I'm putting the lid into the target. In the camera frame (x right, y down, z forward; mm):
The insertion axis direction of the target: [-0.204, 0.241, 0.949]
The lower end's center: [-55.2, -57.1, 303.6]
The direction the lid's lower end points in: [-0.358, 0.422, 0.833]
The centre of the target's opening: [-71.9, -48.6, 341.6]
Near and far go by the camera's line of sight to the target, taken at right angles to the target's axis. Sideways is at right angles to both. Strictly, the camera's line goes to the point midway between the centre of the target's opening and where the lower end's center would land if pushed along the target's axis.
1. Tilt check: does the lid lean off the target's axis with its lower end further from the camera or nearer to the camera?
Nearer
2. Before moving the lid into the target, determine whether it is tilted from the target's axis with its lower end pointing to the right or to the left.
Left
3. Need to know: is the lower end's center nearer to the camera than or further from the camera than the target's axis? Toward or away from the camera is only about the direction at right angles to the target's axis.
Nearer
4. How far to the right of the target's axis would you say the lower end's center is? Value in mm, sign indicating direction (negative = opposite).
+8.5
